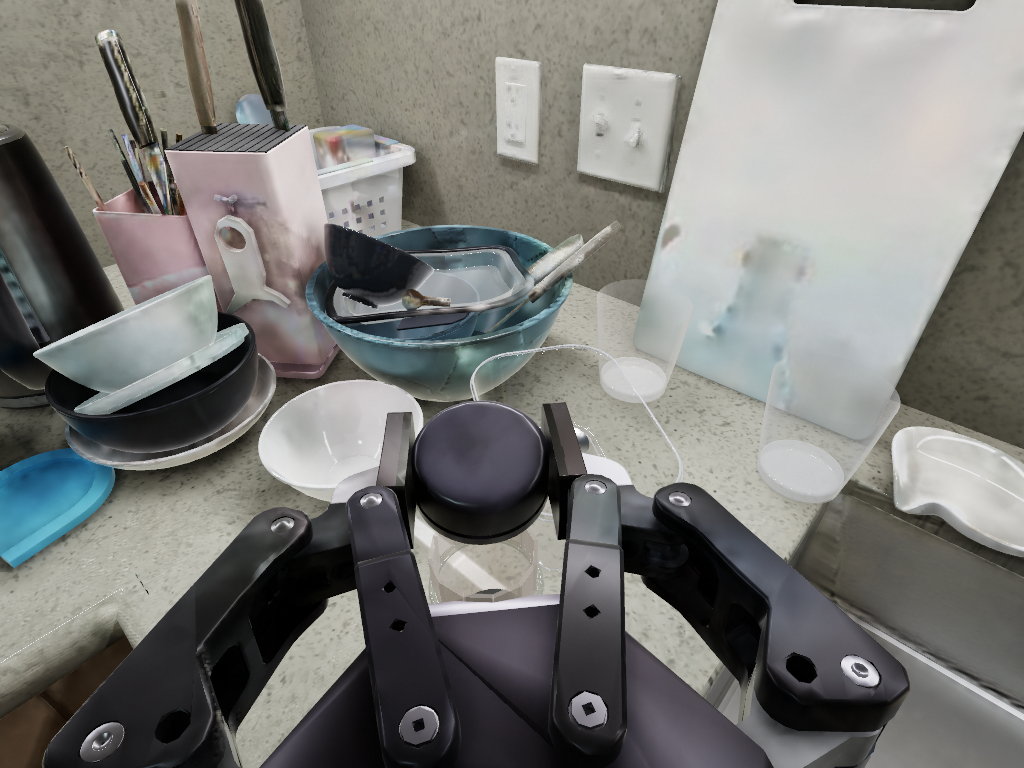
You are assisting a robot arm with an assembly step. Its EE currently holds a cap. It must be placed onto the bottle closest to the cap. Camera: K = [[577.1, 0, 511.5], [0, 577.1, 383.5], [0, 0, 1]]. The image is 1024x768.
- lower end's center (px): (481, 483)
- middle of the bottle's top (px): (483, 549)
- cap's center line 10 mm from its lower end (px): (481, 464)
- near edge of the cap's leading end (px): (485, 546)
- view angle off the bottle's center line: 37.2°
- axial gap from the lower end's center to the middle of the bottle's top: 24.0 mm
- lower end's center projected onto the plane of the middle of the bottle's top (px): (484, 533)
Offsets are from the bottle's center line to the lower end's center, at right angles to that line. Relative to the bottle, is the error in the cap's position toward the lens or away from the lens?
Away from the lens
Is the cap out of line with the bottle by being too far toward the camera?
No
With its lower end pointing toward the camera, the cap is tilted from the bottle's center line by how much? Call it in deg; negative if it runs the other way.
-10.6
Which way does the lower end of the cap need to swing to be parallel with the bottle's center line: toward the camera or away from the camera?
toward
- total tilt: 10.6°
